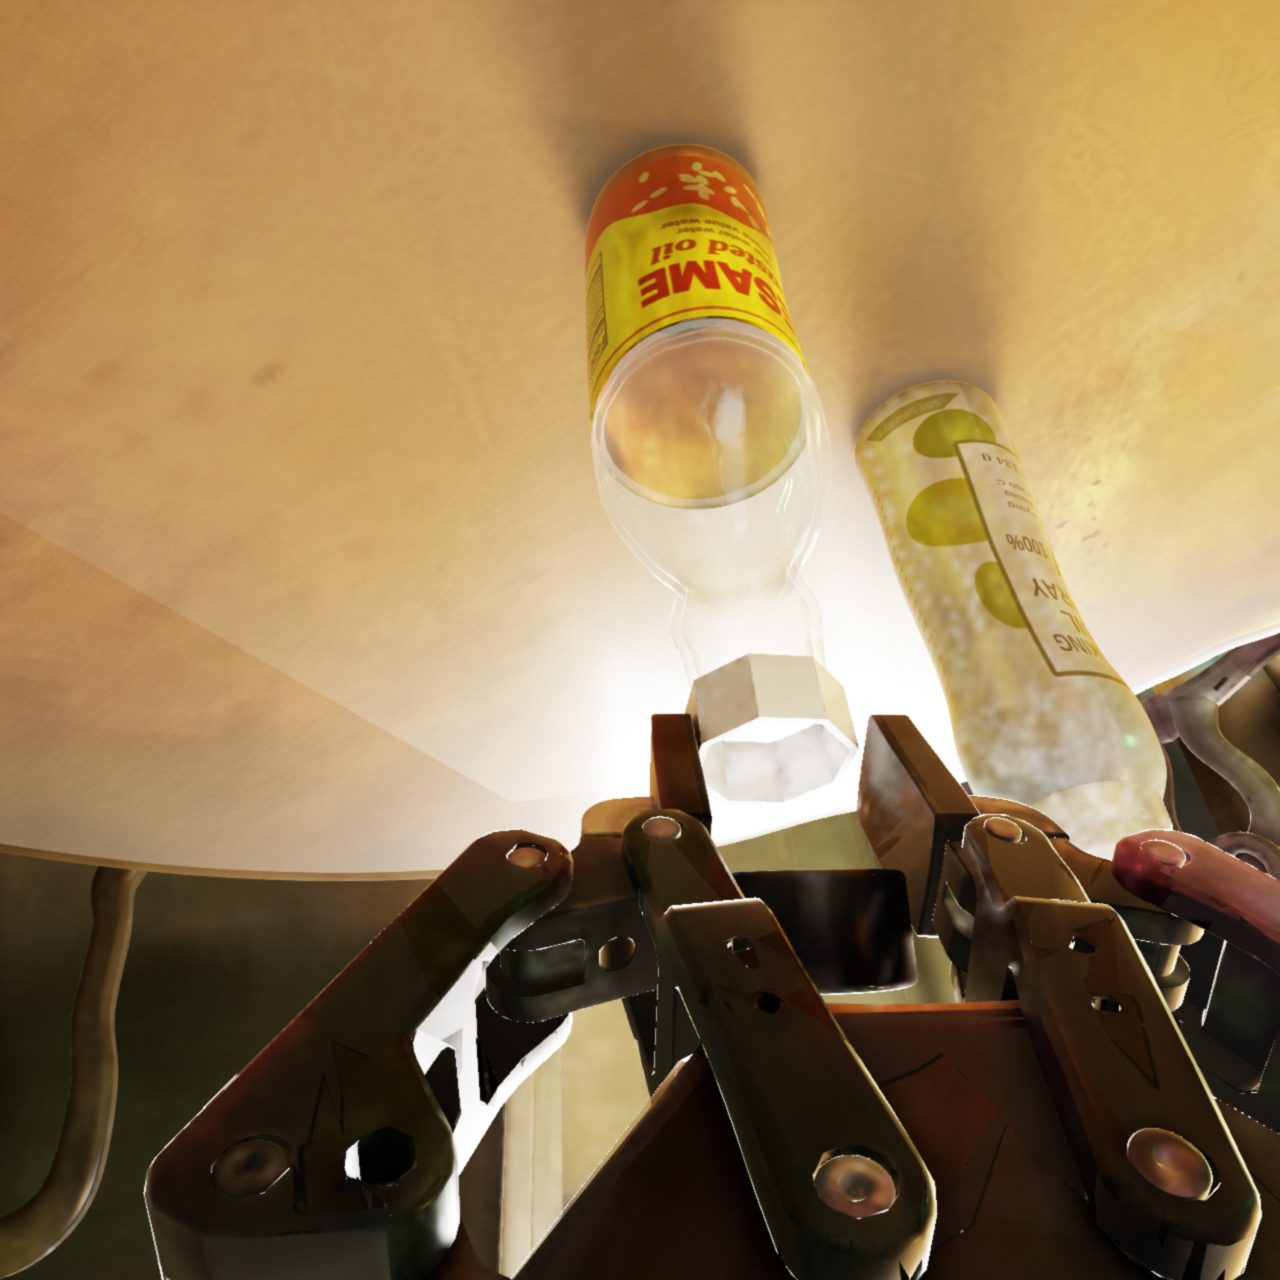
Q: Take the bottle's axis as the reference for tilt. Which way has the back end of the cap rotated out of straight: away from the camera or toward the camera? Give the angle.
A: Away from the camera, 23.6°

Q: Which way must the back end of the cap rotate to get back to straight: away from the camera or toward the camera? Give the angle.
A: Toward the camera, 23.6°

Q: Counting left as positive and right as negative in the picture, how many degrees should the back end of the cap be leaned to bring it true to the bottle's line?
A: -6.4°

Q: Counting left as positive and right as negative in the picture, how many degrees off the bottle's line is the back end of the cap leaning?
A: 6.4°

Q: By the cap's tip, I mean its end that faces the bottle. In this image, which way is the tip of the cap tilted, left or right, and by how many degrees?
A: Right, 6.4 degrees
